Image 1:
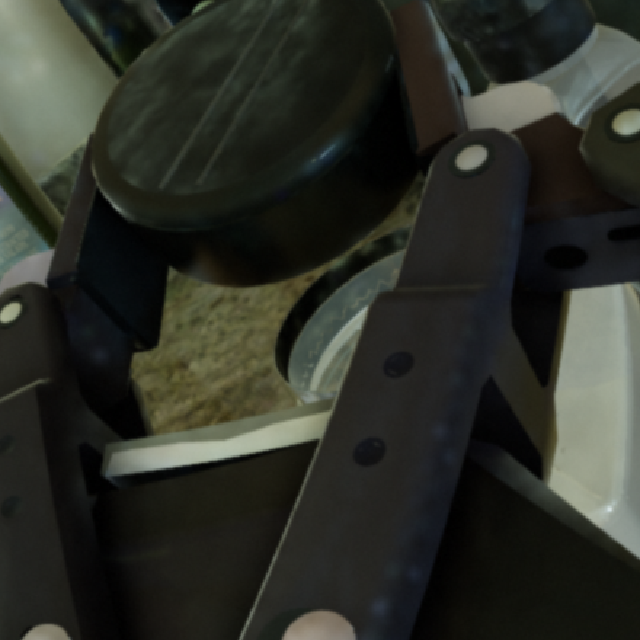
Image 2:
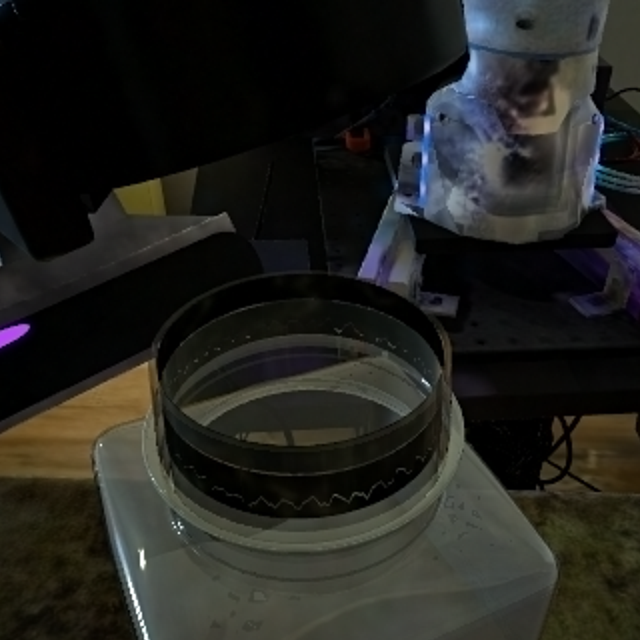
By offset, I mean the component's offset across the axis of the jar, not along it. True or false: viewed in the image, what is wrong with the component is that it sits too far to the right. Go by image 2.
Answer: False
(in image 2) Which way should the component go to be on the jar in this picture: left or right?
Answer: right
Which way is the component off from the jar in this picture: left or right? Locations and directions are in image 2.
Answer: left
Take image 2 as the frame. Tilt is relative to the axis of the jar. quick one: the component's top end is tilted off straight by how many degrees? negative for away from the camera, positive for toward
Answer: -12.2°
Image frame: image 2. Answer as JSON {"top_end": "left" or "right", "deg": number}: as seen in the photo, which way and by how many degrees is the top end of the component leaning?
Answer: {"top_end": "left", "deg": 16.5}
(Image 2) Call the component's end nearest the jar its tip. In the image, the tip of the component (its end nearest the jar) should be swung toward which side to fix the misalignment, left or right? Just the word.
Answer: left
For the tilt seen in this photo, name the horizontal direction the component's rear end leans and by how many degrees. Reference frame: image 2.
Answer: Left, 16.5°
